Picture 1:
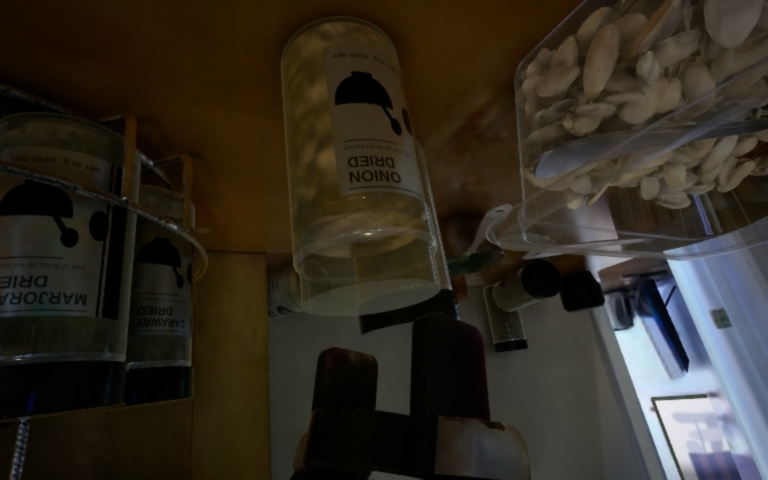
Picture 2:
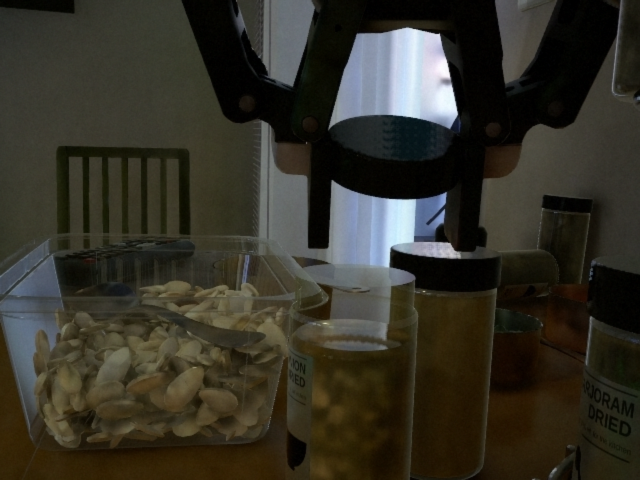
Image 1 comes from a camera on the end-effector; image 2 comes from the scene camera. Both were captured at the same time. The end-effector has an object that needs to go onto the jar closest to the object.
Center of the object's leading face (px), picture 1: (388, 426)
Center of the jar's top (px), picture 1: (372, 300)
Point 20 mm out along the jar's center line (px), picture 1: (382, 374)
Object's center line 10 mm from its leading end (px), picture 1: (383, 465)
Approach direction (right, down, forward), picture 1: [-0.14, -0.92, 0.35]
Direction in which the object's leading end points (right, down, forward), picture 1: [0.14, -0.82, 0.55]
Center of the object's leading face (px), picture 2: (391, 171)
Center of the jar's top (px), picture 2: (354, 273)
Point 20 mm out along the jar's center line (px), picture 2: (357, 213)
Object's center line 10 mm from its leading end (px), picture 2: (394, 143)
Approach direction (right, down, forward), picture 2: [-0.04, 0.99, 0.14]
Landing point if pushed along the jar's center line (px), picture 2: (386, 270)
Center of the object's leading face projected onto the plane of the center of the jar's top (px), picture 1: (372, 310)
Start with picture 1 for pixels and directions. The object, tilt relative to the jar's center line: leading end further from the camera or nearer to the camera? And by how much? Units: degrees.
Further, 13 deg
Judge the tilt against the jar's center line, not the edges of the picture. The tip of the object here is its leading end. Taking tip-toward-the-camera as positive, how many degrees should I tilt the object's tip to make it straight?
13 degrees
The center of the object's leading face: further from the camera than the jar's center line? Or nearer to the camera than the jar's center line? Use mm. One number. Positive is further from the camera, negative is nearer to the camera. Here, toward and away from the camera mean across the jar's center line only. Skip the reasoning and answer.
14.3
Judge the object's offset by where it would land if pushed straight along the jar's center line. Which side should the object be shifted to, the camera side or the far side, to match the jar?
The camera side, 14.3 mm.
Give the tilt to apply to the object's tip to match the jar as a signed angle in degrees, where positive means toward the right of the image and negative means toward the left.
-16°
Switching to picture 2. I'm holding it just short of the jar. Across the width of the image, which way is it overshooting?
To the right.
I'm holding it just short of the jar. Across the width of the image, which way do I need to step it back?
To the left.
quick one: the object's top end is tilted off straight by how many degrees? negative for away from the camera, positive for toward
+20°
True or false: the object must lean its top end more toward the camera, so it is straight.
False
